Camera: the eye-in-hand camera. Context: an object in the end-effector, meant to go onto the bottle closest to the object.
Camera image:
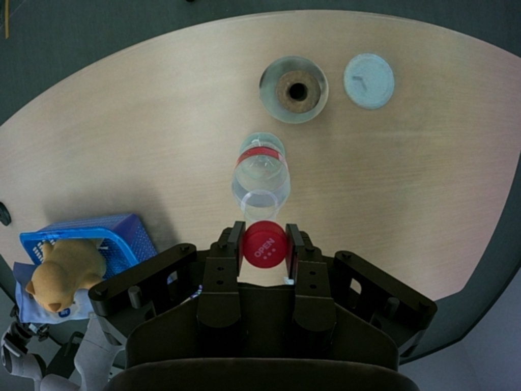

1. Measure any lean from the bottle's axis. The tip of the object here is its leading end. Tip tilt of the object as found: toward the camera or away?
As found, the tip is tilted 13° away from the camera.
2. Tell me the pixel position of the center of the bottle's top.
(260, 207)
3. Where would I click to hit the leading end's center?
(265, 239)
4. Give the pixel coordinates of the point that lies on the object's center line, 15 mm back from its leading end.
(264, 251)
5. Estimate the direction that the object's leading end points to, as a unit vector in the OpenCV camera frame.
[0.03, -0.29, 0.96]
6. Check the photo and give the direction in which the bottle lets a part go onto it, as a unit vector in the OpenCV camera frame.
[0.02, -0.49, 0.87]
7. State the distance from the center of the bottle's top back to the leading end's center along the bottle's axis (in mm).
40.5 mm
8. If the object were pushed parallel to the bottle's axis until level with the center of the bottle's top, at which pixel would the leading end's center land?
(265, 207)
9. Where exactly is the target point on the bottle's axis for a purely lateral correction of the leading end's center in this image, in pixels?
(258, 239)
